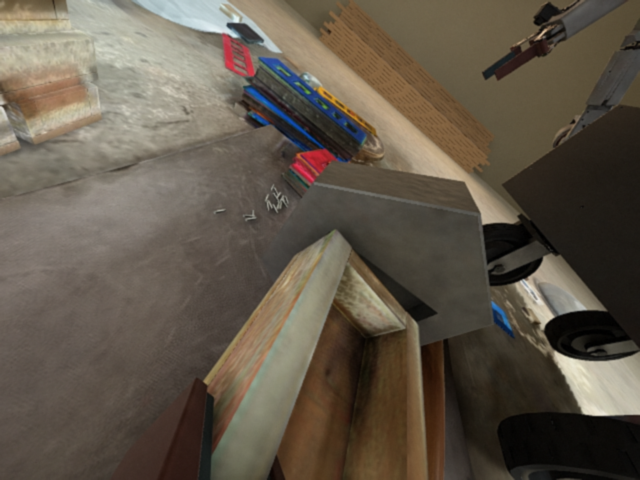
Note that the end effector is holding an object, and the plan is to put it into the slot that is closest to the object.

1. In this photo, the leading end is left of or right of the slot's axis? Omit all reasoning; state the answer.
Left

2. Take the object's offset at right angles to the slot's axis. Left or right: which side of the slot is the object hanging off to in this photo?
left

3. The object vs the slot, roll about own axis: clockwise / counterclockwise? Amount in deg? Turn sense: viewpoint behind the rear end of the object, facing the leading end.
12 degrees clockwise

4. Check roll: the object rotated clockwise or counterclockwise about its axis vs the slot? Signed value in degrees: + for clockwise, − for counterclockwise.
12

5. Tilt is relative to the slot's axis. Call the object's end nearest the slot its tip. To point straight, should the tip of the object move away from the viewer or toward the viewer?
toward

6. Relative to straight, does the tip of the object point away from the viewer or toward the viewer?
away

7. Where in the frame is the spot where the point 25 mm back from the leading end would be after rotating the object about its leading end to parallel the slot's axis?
(348, 324)

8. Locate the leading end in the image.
(356, 290)

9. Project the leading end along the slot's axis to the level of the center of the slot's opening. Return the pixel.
(358, 282)

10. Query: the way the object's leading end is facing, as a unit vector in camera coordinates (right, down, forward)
[0.32, -0.51, 0.80]

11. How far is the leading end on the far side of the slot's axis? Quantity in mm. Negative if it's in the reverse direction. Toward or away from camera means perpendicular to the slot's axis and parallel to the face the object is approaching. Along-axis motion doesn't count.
-4.3

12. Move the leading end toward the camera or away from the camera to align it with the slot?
Away

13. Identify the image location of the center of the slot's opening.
(364, 288)
